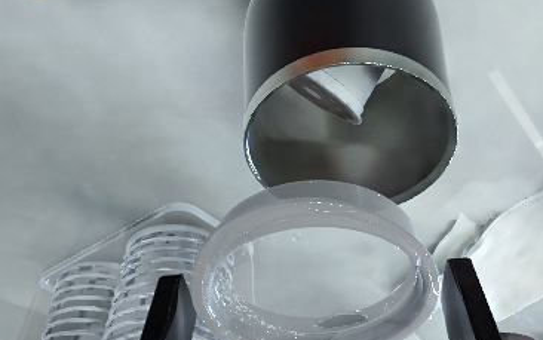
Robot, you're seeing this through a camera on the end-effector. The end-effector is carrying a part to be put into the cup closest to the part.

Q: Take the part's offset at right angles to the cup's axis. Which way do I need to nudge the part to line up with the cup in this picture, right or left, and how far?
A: Right, 13.7 mm

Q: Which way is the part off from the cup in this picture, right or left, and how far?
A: Left, 13.7 mm

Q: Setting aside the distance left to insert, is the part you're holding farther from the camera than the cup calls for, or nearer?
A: Farther

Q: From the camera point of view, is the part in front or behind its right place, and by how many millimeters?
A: Behind, 16.1 mm

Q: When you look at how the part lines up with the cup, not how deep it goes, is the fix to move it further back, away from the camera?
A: No

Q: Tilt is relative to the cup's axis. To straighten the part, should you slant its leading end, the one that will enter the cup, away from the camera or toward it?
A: toward

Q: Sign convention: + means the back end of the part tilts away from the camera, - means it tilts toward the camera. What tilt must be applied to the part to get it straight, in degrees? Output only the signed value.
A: +8

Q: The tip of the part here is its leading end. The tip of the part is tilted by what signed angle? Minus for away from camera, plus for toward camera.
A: -8°
